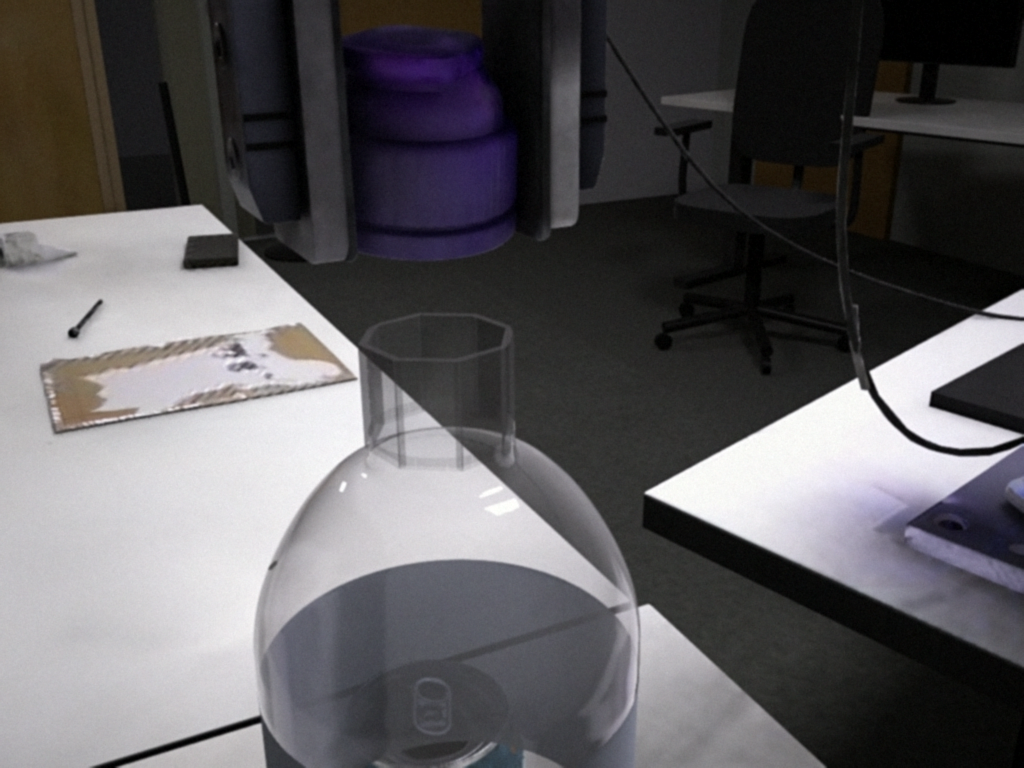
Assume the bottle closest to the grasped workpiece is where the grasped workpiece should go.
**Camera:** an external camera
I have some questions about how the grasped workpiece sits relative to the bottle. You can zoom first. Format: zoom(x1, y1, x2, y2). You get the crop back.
zoom(110, 0, 570, 460)
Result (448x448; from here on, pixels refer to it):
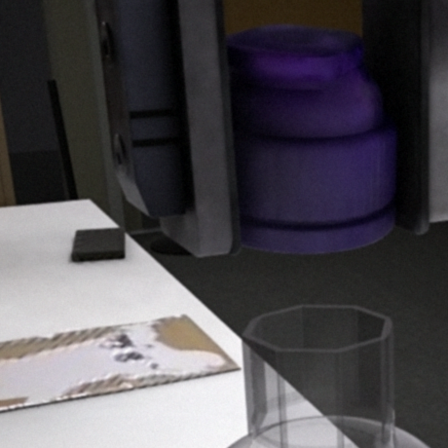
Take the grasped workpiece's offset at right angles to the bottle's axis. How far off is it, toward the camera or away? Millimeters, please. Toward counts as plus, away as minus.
+1.5 mm
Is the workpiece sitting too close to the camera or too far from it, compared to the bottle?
Too close
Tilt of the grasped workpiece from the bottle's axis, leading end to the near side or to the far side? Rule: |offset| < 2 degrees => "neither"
far side
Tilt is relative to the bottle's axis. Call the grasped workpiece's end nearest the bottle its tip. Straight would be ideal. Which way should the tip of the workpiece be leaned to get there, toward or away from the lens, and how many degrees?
Toward the lens, 7.7°
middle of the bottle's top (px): (318, 326)
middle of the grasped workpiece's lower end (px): (297, 217)
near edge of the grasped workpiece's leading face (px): (297, 255)
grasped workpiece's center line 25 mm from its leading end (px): (298, 61)
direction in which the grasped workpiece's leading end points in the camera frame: [-0.05, 0.87, 0.49]
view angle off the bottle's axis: 71.1 degrees
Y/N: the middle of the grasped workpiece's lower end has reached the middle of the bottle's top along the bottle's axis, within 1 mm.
no
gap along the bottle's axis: 19.5 mm
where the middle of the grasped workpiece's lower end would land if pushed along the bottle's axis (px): (302, 329)
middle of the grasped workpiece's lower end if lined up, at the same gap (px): (314, 215)
